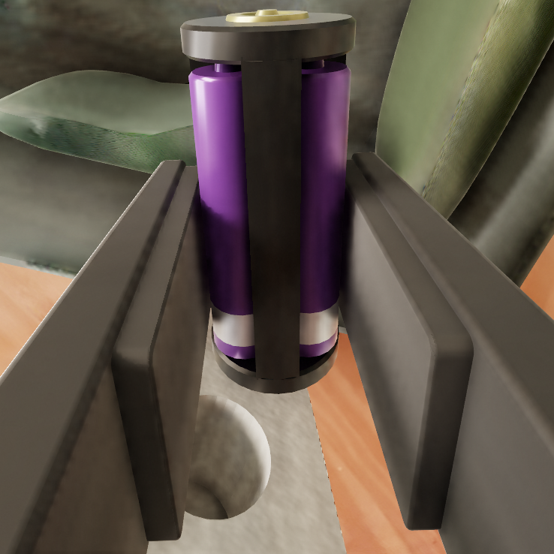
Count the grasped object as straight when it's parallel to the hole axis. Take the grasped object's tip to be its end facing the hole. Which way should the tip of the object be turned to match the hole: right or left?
Left
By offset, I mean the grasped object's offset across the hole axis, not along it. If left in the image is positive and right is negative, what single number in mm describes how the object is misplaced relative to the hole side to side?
-3.7 mm
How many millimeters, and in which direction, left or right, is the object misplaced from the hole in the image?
3.7 mm, right
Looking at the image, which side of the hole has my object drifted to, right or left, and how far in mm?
Right, 3.7 mm
